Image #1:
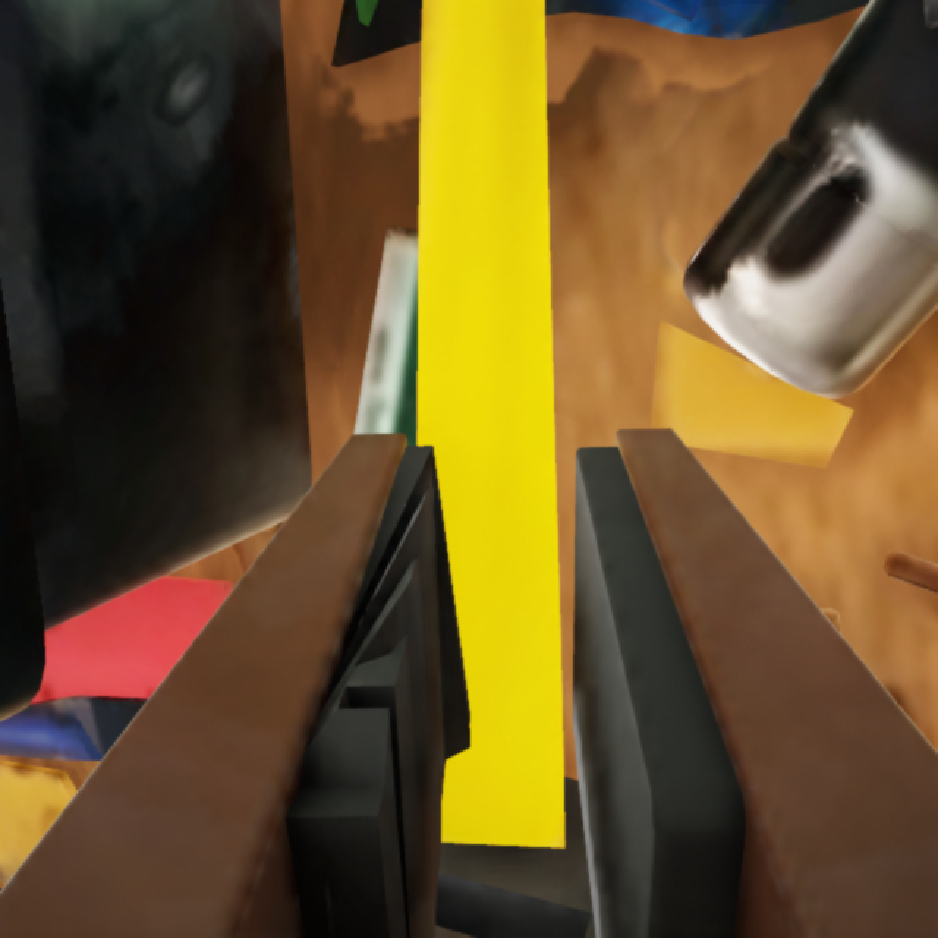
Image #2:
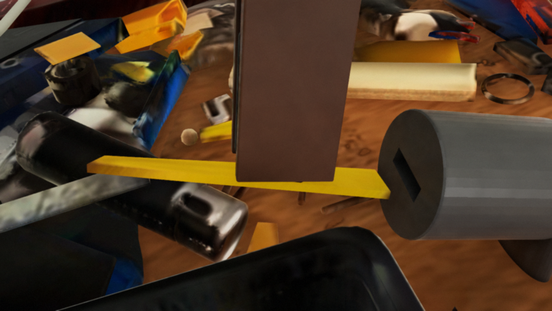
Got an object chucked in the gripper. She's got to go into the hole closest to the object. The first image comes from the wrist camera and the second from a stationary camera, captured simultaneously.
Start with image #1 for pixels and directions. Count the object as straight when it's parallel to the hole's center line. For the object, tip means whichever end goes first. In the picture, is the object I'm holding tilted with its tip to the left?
Yes
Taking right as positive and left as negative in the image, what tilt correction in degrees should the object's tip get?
5°
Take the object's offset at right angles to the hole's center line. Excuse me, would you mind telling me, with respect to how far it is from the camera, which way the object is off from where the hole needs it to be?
Too far from the camera
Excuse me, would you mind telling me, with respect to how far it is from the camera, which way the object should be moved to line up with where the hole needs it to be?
Nearer the camera
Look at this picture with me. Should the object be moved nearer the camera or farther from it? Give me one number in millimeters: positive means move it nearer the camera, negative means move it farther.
+3 mm
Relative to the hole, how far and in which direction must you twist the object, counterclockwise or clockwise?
Twist it 18° clockwise.
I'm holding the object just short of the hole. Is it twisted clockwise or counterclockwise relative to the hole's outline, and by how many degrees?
Counterclockwise, 18 degrees.
